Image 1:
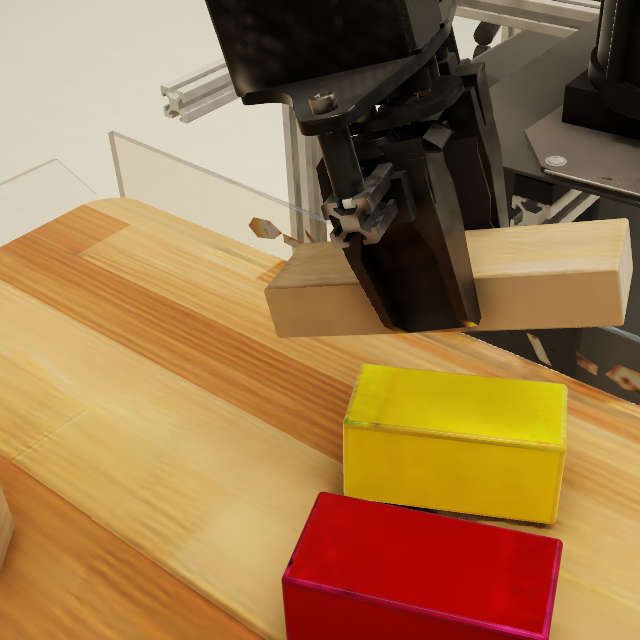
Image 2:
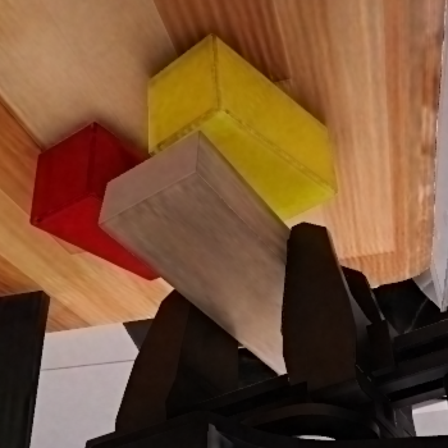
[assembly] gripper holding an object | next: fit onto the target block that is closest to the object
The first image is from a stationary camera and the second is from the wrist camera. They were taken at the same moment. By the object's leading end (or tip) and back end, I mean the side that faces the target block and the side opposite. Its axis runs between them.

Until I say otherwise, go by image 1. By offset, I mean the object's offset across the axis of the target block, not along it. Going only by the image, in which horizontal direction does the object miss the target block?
Leftward
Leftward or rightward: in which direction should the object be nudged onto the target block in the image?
Rightward
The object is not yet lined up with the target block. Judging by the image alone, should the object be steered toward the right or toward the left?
Toward the right
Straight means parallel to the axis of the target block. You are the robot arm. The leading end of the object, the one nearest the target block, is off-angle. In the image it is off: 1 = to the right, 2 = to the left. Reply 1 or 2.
1
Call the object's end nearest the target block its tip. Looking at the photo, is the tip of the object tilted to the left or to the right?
To the right.
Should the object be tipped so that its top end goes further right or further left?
right
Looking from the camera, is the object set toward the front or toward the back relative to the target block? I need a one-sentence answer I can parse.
It is set toward the back.
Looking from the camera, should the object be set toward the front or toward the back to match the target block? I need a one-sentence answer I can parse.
It should be set toward the front.
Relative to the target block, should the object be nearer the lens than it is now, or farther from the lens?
Nearer
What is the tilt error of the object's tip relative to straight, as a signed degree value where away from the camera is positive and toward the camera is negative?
-7°
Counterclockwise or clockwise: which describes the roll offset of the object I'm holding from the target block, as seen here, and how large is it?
Clockwise, 6°.
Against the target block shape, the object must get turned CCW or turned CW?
CCW
